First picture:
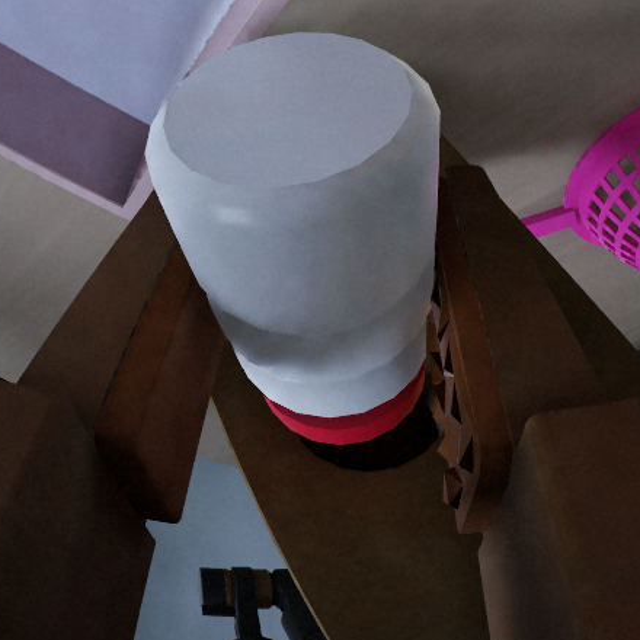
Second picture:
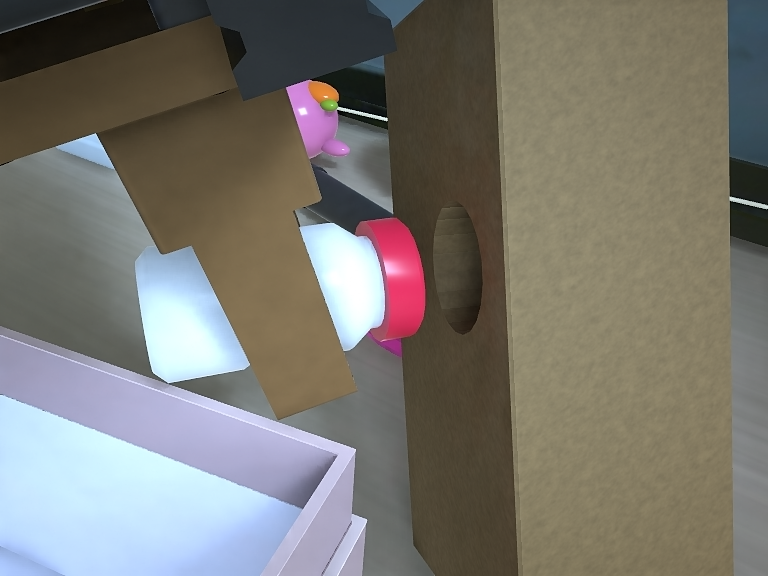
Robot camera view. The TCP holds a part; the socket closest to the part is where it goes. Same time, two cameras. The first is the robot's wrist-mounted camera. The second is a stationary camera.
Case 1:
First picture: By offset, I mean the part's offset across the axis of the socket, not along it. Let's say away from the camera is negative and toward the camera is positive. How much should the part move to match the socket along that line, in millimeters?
-0.9 mm
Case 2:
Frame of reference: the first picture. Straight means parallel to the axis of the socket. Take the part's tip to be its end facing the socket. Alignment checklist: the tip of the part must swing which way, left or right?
left
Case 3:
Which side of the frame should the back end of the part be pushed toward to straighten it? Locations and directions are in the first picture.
Right
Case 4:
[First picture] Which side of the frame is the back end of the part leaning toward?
Left
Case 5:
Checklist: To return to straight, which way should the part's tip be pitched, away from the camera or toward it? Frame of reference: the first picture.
The tip should be pitched 3° away from the camera.
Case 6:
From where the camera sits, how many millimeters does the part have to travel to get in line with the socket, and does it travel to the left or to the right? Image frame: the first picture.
3.1 mm, to the right
